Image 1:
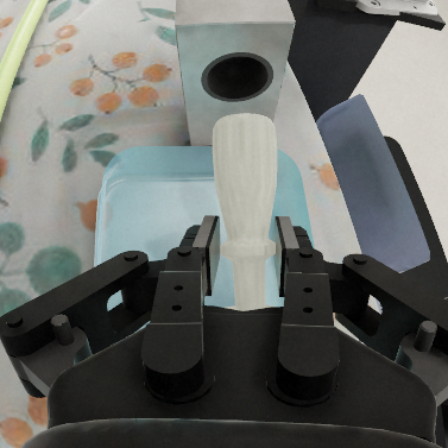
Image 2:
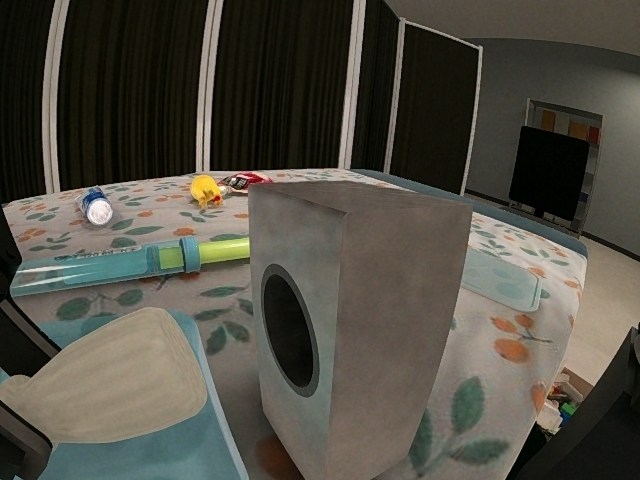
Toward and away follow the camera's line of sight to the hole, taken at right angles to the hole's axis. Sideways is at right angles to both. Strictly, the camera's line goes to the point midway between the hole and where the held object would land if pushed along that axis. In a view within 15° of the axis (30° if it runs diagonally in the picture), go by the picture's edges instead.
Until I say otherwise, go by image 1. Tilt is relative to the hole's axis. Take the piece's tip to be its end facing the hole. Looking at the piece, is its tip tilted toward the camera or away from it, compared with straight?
toward
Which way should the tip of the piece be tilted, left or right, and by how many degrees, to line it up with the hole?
Left, 6 degrees
